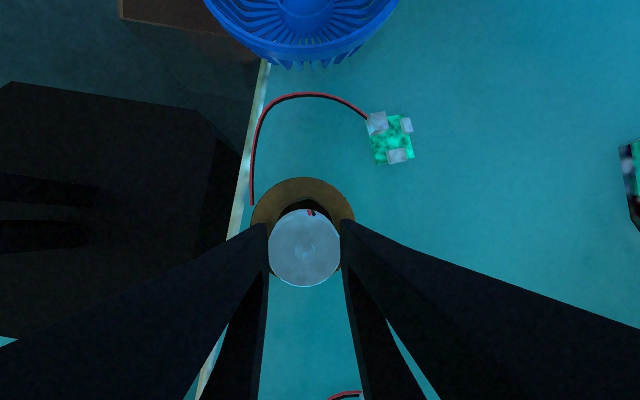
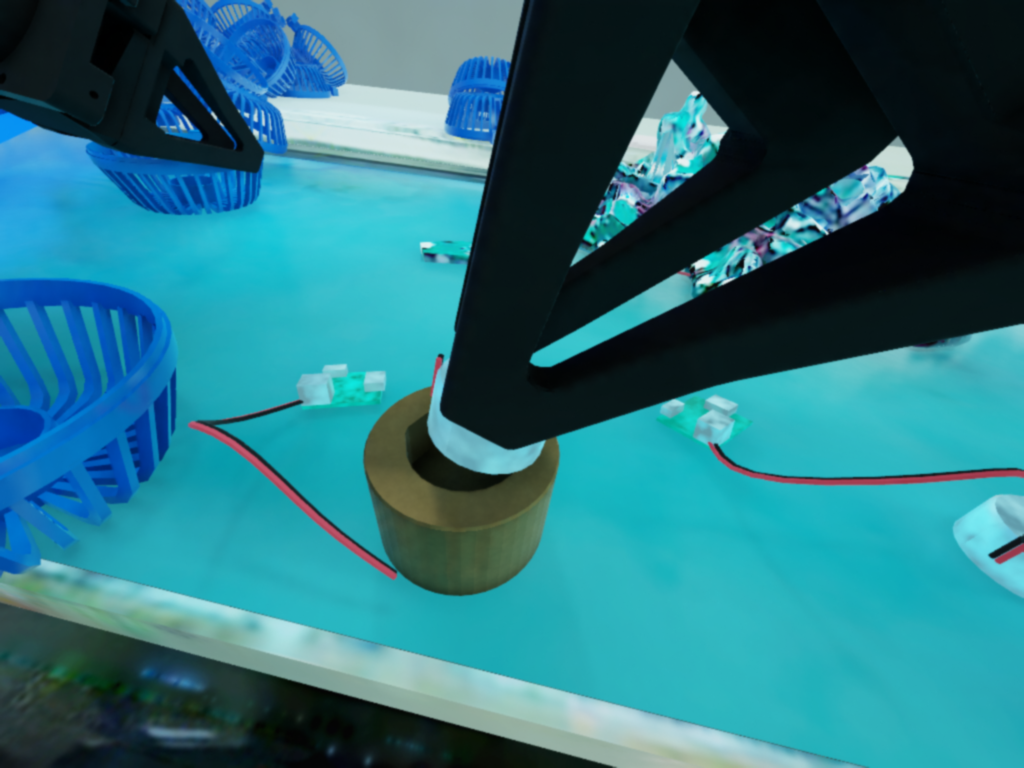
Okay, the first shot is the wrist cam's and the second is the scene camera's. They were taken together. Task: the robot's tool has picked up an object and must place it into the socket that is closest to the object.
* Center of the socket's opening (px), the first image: (302, 229)
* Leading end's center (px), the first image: (304, 242)
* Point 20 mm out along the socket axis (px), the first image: (298, 231)
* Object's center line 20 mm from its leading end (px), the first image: (305, 259)
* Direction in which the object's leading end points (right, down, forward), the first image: [-0.08, -0.09, 0.99]
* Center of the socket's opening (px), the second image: (464, 441)
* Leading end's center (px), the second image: (486, 429)
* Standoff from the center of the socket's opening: 3.4 mm
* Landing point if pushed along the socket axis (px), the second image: (485, 440)
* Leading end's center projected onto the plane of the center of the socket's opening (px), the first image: (304, 241)
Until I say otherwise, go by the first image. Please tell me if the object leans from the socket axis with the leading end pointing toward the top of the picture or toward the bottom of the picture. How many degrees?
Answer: Up, 10°
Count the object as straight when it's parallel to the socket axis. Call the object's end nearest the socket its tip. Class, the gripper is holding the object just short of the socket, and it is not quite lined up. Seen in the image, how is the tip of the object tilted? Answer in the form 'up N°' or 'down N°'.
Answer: up 10°
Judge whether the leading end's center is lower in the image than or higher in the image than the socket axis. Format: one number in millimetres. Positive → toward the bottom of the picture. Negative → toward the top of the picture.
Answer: 4.4
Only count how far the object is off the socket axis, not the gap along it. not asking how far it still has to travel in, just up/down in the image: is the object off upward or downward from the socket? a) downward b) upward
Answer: a
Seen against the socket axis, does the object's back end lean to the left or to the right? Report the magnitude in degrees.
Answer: Right, 5°
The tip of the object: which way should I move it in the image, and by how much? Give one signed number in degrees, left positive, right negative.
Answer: -5°
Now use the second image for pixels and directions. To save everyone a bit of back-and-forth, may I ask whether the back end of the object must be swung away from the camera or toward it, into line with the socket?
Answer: Toward
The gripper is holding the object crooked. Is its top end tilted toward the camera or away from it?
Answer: away
